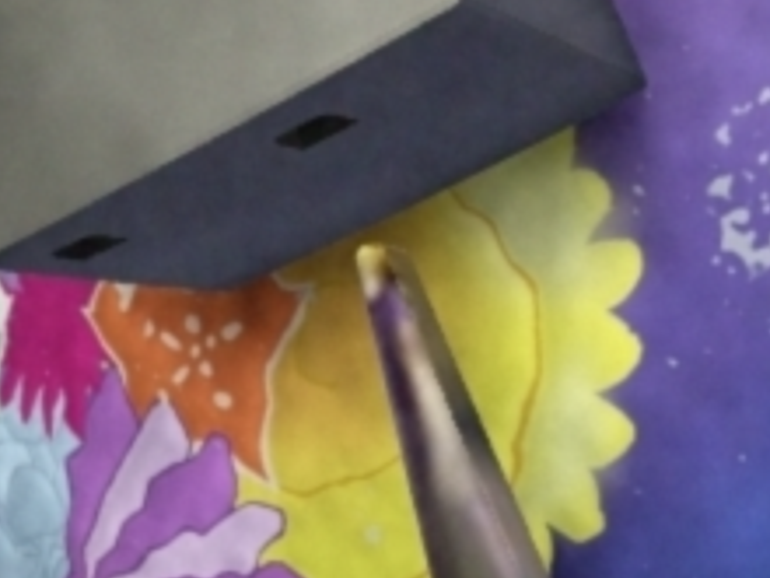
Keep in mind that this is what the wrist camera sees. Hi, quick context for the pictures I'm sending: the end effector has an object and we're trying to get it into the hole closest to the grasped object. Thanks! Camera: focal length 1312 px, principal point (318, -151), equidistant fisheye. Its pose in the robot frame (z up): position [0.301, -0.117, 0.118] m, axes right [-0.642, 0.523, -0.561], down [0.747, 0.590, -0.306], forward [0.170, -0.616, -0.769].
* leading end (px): (375, 245)
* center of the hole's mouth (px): (313, 131)
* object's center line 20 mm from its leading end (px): (469, 514)
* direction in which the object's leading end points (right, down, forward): [-0.27, -0.69, 0.67]
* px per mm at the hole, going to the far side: 4.5
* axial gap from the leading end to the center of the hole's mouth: 11.0 mm
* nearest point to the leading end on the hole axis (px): (356, 268)
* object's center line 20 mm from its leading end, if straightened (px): (466, 523)
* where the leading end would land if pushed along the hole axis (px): (330, 103)
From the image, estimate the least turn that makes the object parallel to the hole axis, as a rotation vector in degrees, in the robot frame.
[-8, 3, -6]
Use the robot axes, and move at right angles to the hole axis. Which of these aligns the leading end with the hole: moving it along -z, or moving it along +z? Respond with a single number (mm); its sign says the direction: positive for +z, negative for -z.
-3.1
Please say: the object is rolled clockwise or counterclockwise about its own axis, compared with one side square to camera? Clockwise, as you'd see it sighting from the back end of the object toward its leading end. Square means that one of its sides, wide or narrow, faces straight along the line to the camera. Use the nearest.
counterclockwise
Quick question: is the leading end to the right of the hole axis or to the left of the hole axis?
right
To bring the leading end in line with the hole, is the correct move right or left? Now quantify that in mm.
left, 1.8 mm
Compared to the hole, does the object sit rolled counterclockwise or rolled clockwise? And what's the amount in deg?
counterclockwise, 2.2 degrees
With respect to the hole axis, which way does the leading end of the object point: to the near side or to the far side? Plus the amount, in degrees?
far side, 10.6 degrees
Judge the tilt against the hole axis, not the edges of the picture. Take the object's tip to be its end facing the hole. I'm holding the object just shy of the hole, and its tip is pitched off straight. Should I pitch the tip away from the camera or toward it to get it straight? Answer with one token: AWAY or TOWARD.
TOWARD
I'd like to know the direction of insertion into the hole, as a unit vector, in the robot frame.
[-0.34, -0.94, 0.00]
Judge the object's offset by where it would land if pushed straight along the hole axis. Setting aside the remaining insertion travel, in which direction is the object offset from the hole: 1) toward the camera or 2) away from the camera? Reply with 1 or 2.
1
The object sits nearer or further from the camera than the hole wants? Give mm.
Nearer, 4.6 mm.
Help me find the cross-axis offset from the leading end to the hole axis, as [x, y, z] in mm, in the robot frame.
[3.6, -1.3, -3.1]
